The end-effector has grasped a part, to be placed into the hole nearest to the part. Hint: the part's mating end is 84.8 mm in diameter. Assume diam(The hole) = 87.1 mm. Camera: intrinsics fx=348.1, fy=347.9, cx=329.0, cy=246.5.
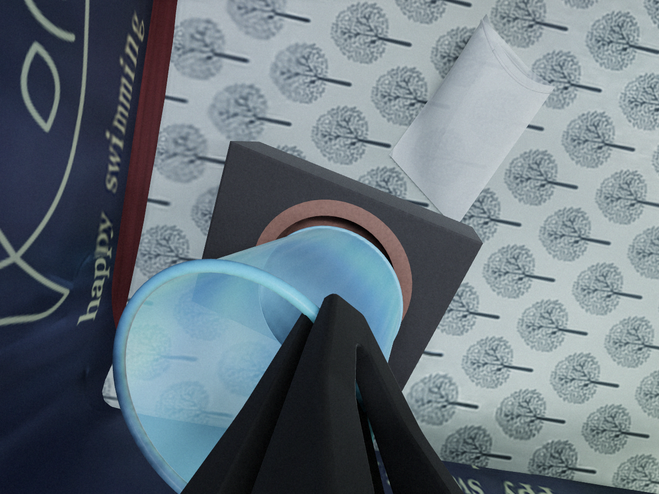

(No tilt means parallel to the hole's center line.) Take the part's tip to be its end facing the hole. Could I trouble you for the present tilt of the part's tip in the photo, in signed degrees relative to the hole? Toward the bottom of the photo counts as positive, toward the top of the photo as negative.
+5°
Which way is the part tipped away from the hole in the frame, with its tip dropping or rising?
dropping
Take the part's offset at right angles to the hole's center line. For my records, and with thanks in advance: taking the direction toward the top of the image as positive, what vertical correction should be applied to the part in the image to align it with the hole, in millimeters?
-1 mm
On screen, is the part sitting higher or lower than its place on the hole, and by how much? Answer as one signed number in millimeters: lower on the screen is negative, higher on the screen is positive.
+1 mm
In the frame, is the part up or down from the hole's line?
It's up from the line in the frame.
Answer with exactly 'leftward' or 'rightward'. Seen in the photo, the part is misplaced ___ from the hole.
rightward
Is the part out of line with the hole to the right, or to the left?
right
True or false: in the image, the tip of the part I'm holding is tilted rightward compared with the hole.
True
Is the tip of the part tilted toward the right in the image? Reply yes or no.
yes
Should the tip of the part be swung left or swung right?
It should be swung left.
